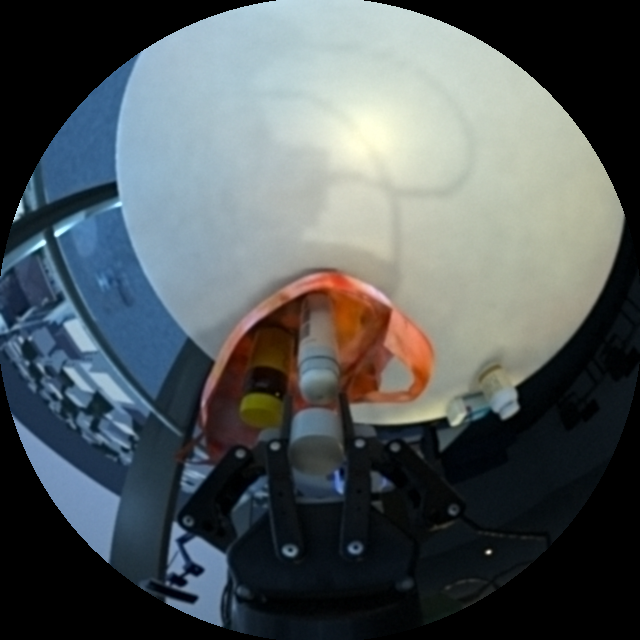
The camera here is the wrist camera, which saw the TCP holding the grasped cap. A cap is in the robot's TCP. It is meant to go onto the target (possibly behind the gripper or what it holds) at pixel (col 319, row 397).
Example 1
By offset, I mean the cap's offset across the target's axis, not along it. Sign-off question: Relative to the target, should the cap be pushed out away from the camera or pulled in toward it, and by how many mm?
In toward the camera, 3.9 mm
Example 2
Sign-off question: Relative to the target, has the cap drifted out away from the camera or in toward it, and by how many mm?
Out away from the camera, 3.9 mm
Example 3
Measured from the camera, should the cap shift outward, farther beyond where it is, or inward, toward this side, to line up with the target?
Inward
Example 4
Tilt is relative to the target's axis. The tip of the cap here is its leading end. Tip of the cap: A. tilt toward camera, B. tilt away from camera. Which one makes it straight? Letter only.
A
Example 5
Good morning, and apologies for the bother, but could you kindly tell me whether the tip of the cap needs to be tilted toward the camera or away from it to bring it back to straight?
Toward
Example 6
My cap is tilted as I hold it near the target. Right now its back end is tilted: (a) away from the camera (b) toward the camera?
b
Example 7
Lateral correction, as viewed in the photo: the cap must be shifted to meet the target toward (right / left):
Right
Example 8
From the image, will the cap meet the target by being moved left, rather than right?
No
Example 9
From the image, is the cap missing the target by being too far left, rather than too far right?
Yes
